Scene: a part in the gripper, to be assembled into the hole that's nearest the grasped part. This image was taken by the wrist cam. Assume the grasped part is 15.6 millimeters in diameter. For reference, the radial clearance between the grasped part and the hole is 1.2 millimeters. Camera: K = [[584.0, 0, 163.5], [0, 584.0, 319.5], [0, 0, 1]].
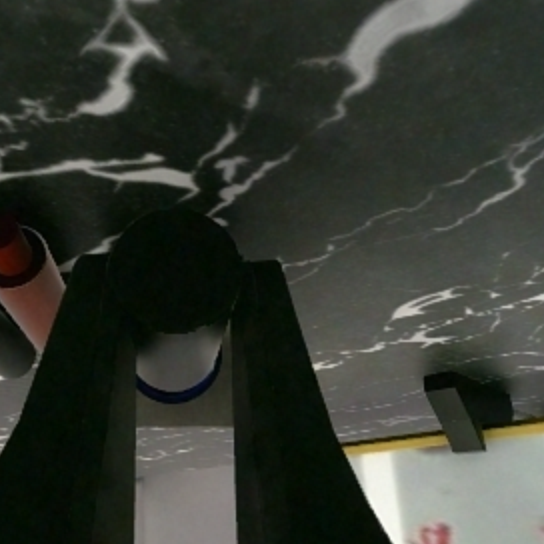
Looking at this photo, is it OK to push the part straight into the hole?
Not yet. Tilt the part's tail end 10.2° down in the image, pivoting on its leading end. Then slide it straight in.

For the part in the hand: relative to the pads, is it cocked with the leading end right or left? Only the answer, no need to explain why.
Left

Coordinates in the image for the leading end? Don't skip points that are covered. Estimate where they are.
(172, 349)

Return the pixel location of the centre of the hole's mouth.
(172, 353)

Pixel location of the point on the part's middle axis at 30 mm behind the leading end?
(174, 294)

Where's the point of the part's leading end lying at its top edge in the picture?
(172, 308)

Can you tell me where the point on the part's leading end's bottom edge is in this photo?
(172, 392)

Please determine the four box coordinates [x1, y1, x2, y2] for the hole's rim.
[128, 310, 216, 397]

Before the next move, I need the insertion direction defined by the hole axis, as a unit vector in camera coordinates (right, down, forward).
[0.00, 0.11, 0.99]

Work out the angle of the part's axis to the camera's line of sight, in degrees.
13.8°

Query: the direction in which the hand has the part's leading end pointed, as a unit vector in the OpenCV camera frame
[0.01, 0.29, 0.96]

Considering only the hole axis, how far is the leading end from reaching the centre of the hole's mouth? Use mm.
Hard to tell when looking along the axis: about 8 to 21 mm. A side view would settle it.

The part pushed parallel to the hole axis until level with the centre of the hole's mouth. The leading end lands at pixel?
(171, 354)
